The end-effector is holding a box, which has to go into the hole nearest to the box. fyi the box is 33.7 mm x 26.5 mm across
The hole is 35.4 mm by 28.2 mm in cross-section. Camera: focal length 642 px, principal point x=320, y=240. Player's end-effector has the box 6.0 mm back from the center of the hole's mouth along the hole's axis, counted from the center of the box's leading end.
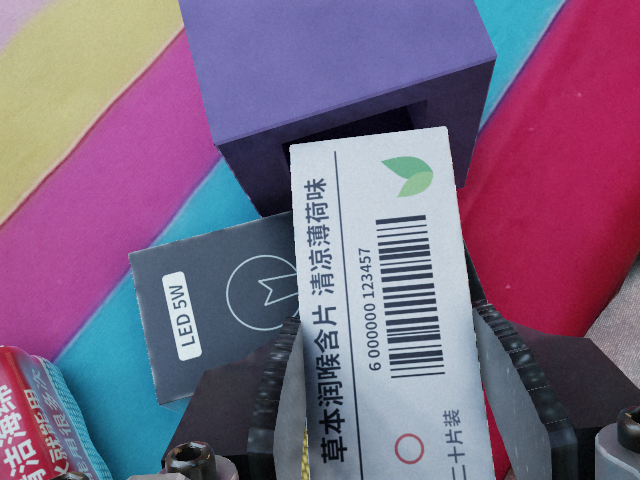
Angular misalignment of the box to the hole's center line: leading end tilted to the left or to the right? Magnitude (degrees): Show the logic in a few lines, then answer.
Leading end at x=369, y=158
50 mm back along its center line: x=392, y=380
If it were straight, that would be at x=441, y=371
The difference has a component of 49.4 px to the left
At about 4.88 px/mm, that's 49.4 / 4.88 = 10.1 mm
Its back end leans asin(10.1 / 50) = 12° that way, so its leading end points to the right
So: Right, 12 degrees
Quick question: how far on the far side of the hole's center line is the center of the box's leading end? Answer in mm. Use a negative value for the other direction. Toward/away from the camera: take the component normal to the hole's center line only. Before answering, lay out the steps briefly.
Leading end at x=369, y=158, hole at x=355, y=149
Gap along the axis ≈ 6.0 mm
Pushed straight in, it lands at x=362, y=135
Its miss has a component of 10.7 px nearer to the camera
Scale that way ≈ 1.85 px/mm
Offset = 10.7 / 1.85 = 5.8 mm
So: -5.8
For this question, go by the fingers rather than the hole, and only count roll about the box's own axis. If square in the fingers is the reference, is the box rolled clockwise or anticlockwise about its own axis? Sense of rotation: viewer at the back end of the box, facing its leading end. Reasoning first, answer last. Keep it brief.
Across its leading end, its midline runs from x=298, y=166 to x=443, y=149
Square in the fingers, that would run from x=297, y=165 to x=443, y=151
So it's rolled about 2° anticlockwise
So: Anticlockwise
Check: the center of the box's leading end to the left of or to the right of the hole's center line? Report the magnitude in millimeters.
Right, 2.6 mm
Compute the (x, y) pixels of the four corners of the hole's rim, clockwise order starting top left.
x=274, y=145, x=428, y=98, x=423, y=152, x=294, y=192
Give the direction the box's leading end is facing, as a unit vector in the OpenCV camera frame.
[-0.07, -0.95, 0.29]
